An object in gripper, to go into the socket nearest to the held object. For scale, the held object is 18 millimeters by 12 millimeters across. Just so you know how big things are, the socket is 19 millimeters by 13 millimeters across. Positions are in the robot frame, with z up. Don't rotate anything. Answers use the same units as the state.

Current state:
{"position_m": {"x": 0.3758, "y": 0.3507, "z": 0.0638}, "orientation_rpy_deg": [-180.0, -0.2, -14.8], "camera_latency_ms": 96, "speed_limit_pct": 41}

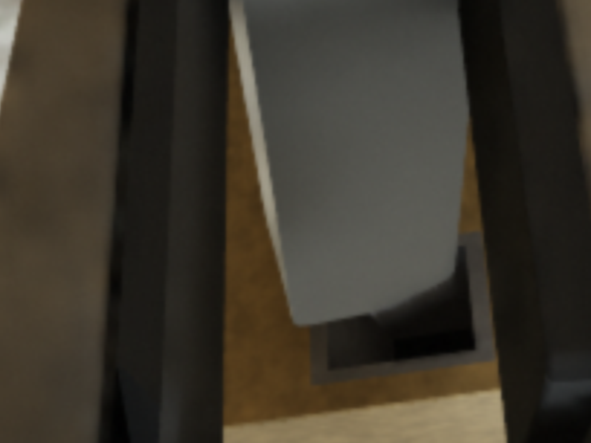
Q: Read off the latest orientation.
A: [-180.0, -0.2, -14.8]
